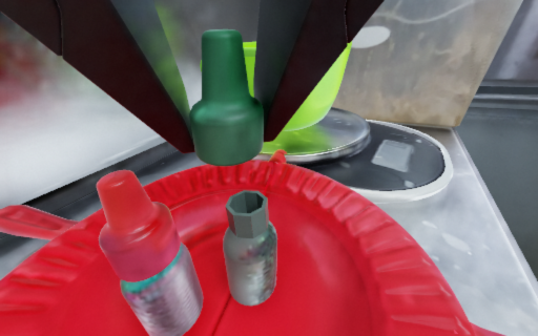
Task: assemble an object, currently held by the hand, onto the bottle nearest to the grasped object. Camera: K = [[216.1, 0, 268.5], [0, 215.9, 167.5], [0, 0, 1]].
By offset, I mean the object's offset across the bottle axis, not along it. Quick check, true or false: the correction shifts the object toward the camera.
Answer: False
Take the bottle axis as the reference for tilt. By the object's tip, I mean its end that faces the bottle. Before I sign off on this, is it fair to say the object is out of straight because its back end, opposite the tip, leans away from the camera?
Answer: No
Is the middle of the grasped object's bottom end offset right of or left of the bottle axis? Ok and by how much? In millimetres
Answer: 3 mm left
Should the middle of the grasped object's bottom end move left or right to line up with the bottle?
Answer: right
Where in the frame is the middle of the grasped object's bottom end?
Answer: (230, 149)
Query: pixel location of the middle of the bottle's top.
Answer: (246, 202)
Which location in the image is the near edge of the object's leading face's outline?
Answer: (232, 168)
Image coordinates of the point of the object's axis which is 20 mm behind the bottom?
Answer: (221, 80)
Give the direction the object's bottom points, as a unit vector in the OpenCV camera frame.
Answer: [0.01, 0.81, 0.58]
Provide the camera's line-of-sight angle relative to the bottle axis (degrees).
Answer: 52
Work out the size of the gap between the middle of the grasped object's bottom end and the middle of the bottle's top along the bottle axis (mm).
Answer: 24
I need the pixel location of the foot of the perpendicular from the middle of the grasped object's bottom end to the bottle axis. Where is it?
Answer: (238, 143)
